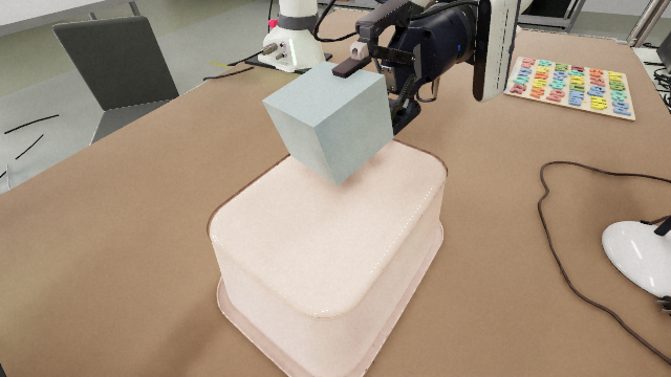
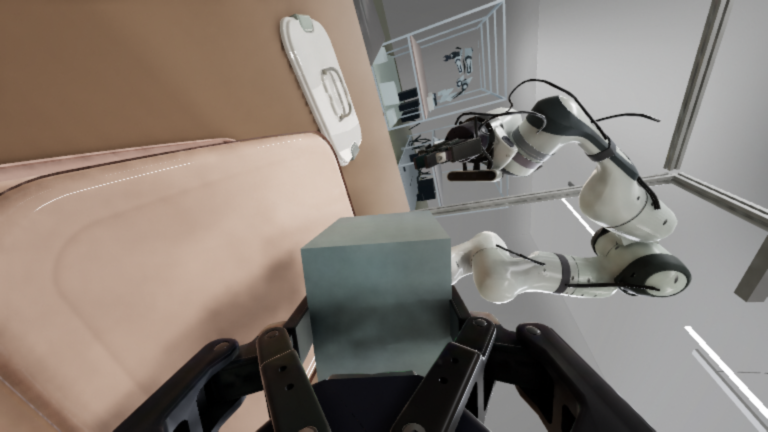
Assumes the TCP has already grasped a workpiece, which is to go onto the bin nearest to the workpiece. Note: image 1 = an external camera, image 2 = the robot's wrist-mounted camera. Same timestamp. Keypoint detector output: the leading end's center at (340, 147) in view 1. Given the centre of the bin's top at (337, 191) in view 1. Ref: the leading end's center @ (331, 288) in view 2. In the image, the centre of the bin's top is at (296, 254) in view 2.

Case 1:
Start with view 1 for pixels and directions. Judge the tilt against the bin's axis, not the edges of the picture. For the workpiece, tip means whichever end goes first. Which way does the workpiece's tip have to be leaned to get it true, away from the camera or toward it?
Toward
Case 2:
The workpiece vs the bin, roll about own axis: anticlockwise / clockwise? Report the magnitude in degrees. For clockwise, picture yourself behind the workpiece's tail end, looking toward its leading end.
12.3 deg clockwise
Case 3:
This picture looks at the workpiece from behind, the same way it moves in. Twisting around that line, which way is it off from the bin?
Clockwise.
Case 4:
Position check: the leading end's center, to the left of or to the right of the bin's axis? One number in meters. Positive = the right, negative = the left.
0.0046
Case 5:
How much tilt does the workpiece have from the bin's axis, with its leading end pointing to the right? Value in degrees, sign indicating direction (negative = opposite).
14.6
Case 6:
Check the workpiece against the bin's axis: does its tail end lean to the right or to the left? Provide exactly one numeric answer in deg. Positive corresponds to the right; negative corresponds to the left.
-14.6
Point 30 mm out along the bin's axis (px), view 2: (326, 251)
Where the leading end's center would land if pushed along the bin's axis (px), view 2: (283, 290)
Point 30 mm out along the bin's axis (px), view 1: (336, 173)
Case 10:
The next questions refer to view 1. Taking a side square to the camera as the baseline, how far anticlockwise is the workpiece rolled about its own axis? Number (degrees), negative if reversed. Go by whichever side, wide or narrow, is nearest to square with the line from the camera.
29.8
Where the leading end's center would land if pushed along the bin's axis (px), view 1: (340, 174)
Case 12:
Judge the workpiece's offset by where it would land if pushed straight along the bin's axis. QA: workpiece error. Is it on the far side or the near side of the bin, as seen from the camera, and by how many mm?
Far side, 31.9 mm
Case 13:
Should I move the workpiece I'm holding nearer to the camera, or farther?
I should move it nearer.
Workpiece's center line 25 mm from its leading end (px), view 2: (364, 286)
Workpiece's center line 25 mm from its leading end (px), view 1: (334, 131)
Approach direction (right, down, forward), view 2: [-0.94, 0.14, 0.30]
